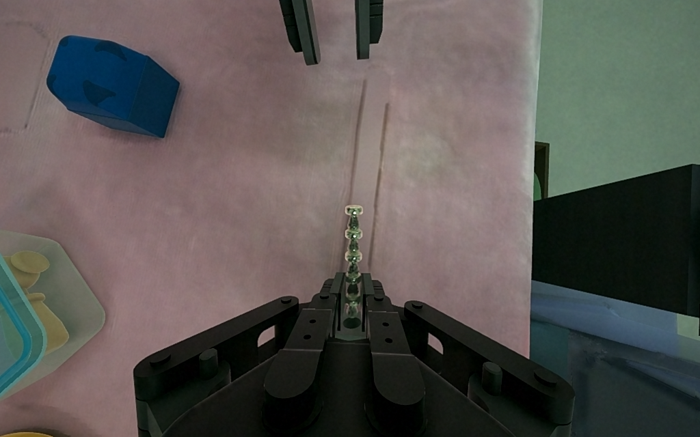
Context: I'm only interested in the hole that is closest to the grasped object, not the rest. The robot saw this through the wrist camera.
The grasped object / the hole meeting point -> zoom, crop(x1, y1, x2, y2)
crop(320, 250, 420, 350)
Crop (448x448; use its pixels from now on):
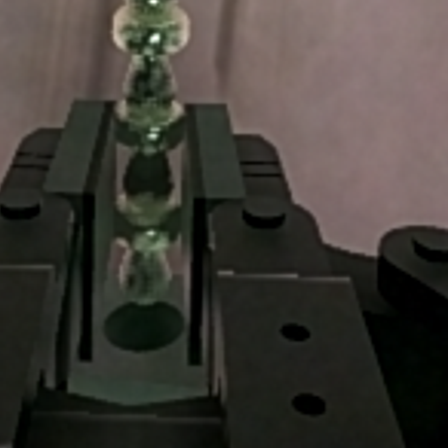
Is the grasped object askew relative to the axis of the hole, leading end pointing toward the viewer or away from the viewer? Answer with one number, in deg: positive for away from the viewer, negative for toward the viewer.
4
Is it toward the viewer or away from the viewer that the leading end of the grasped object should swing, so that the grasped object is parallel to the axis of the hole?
Toward
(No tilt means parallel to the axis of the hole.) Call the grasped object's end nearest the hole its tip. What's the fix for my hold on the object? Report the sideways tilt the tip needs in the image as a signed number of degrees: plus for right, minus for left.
5°
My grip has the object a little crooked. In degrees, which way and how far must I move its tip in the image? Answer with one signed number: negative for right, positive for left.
-5°
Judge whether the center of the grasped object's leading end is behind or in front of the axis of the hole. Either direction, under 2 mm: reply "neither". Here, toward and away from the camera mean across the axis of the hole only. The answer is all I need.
Behind
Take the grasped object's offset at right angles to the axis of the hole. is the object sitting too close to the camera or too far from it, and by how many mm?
too far from the camera, 5.0 mm
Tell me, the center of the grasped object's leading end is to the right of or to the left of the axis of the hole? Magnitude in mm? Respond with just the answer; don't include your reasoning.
Right, 0.5 mm
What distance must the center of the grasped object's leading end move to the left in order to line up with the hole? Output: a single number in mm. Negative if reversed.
0.5
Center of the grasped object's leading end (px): (144, 292)
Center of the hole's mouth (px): (143, 324)
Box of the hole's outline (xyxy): [102, 299, 185, 352]
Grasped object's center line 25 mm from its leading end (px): (146, 154)
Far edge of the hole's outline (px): (142, 299)
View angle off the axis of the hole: 55°
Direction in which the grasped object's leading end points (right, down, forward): [-0.01, 0.98, 0.21]
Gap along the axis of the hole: 2.2 mm
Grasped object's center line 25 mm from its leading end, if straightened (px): (133, 149)
